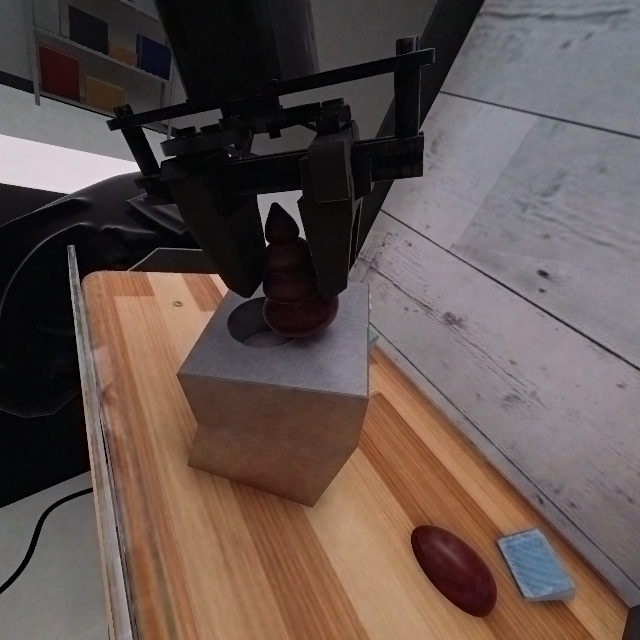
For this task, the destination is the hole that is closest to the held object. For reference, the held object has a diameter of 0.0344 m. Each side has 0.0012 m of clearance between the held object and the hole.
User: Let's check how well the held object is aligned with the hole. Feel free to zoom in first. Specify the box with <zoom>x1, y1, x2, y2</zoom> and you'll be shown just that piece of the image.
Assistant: <zoom>180, 160, 470, 450</zoom>
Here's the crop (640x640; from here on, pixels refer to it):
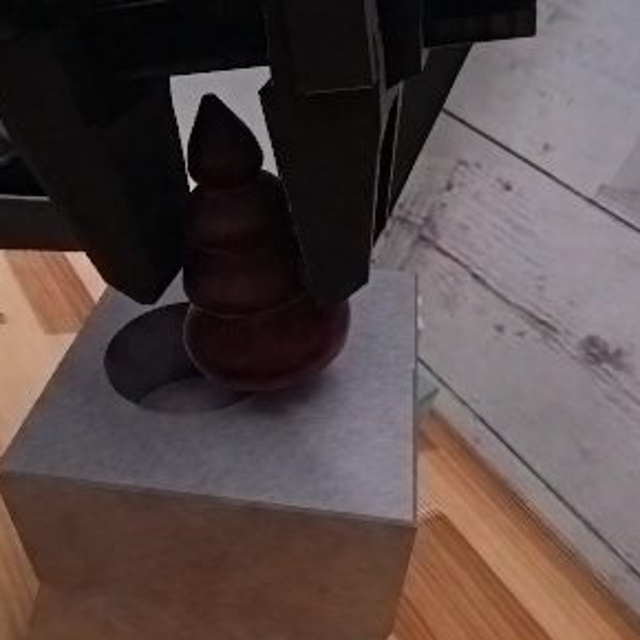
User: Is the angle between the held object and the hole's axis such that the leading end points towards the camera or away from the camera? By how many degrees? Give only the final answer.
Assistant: 6° towards
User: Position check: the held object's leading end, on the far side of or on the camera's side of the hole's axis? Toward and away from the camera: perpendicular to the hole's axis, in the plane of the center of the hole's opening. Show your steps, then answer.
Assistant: Leading end at (274, 349), hole at (192, 352)
Gap along the axis ≈ 3.3 mm
Pushed straight in, it lands at (274, 360)
Its miss has a component of 12.8 px towards the camera
Scale that way ≈ 3.07 px/mm
Offset = 12.8 / 3.07 = 4.2 mm
So: camera's side
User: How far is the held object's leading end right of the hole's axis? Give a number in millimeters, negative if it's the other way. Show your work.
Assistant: Leading end at (274, 349), hole at (192, 352)
Gap along the axis ≈ 3.3 mm
Pushed straight in, it lands at (274, 360)
Its miss has a component of 81.5 px right
Scale that way ≈ 4.71 px/mm
Offset = 81.5 / 4.71 = 17.3 mm
So: 17.3
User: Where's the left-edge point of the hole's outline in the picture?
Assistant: (104, 356)
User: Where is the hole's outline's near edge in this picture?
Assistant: (191, 414)
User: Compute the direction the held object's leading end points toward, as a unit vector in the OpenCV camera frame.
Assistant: [0.18, 0.79, 0.58]
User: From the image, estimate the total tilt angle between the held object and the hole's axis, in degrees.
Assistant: 13
